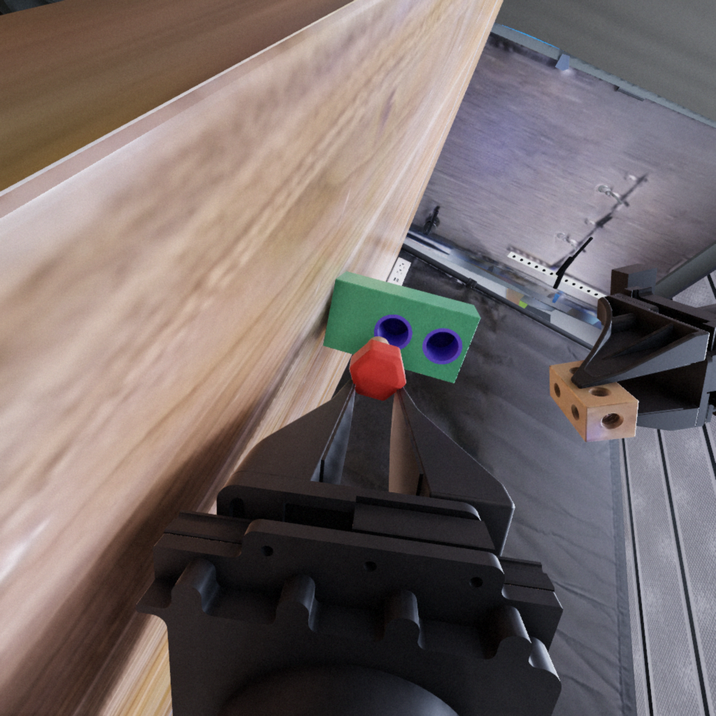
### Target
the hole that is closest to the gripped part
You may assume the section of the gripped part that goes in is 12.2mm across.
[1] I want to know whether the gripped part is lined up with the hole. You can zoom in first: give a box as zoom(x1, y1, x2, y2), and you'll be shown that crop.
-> zoom(330, 280, 430, 380)
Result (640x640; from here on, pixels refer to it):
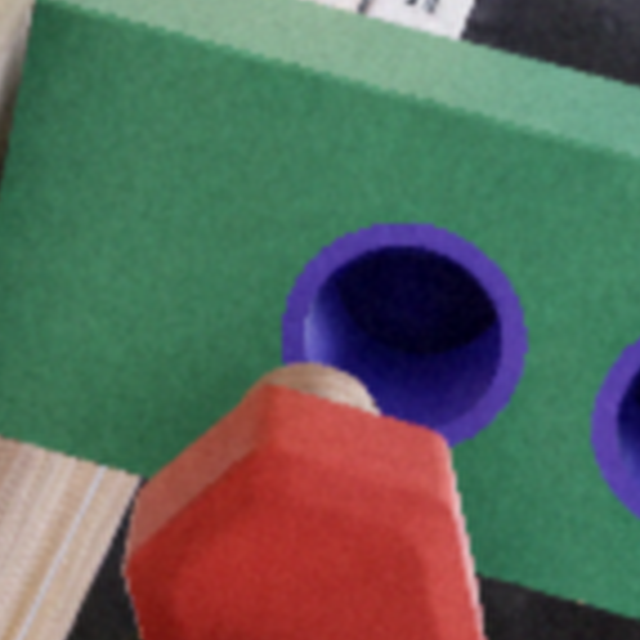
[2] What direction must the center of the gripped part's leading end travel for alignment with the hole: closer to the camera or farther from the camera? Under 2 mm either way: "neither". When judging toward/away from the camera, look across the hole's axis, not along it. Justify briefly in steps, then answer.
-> Leading end at (307, 427), hole at (402, 341)
Gap along the axis ≈ 7.2 mm
Pushed straight in, it lands at (318, 397)
Its miss has a component of 79.5 px farther from the camera
Scale that way ≈ 10.97 px/mm
Offset = 79.5 / 10.97 = 7.2 mm
Answer: Closer
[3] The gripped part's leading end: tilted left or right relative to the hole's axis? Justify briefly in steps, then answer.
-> Leading end at (307, 427)
30 mm back along its center line: (305, 594)
If it were straight, that would be at (250, 580)
The difference has a component of 56.8 px right
At about 14.21 px/mm, that's 56.8 / 14.21 = 4.0 mm
Its rear end leans asin(4.0 / 30) = 8° that way, so its leading end points left
Answer: Left
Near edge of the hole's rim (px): (433, 250)
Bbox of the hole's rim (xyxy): [304, 245, 502, 432]
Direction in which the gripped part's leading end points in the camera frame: [0.06, -0.42, 0.90]
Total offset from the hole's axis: 9.0 mm
